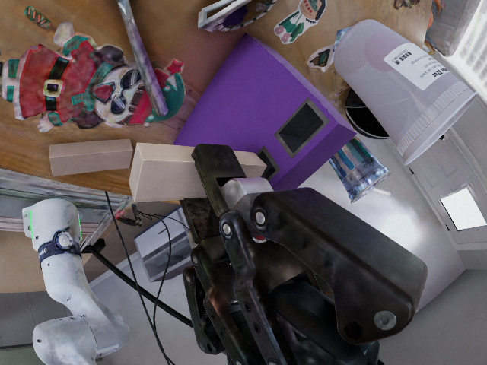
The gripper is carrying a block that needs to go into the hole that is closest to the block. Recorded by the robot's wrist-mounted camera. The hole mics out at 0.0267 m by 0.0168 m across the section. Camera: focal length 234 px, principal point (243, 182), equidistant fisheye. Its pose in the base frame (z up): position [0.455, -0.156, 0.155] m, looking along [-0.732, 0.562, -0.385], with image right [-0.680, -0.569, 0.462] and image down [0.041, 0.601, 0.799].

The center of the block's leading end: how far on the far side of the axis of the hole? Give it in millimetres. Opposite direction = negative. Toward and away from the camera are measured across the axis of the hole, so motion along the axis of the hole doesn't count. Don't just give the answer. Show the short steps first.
Leading end at (252, 174), hole at (256, 173)
Gap along the axis ≈ 6.9 mm
Pushed straight in, it lands at (258, 174)
Its miss has a component of 2.1 px closer to the camera
Scale that way ≈ 1.15 px/mm
Offset = 2.1 / 1.15 = 1.8 mm
Final answer: -1.8

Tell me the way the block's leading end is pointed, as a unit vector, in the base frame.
[-0.99, -0.07, 0.09]

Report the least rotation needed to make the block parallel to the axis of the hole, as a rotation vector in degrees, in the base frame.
[0, -5, -4]

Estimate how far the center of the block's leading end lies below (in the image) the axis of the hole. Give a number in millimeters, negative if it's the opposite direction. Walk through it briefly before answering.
Leading end at (252, 174), hole at (256, 173)
Gap along the axis ≈ 6.9 mm
Pushed straight in, it lands at (258, 174)
Its miss has a component of 1.2 px down in the image
Scale that way ≈ 1.49 px/mm
Offset = 1.2 / 1.49 = 0.8 mm
Final answer: 0.8

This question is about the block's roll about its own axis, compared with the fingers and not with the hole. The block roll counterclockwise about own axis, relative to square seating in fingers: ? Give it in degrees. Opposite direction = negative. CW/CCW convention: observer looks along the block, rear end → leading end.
15

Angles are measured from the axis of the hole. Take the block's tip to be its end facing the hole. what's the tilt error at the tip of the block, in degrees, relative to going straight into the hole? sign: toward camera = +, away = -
+6°

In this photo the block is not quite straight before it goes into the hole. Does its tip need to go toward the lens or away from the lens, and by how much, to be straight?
Away from the lens, 6°

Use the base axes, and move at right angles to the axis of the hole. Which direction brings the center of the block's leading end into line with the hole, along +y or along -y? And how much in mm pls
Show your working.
Move down in the image ≈ -0.8 mm, along [0.00, 0.61, 0.79]
Move farther from the camera ≈ 1.8 mm, along [0.00, 0.79, -0.61]
y: -0.8 × 0.61 + 1.8 × 0.79 = 0.9 mm
Final answer: 0.9 mm +y

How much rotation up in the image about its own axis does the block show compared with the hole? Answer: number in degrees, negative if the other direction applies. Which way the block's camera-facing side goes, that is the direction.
14

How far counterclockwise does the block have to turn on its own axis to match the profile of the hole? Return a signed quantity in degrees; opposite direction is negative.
-14

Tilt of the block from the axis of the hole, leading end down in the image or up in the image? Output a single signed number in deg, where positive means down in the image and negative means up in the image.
2

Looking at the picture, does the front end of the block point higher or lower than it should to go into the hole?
lower
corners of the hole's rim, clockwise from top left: (262, 150), (275, 170), (251, 194), (239, 175)
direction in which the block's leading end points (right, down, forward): [0.76, -0.01, 0.66]
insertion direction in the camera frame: [0.68, -0.04, 0.73]
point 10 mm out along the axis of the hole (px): (246, 173)
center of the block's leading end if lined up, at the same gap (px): (250, 173)
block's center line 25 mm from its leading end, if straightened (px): (223, 175)
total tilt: 6°
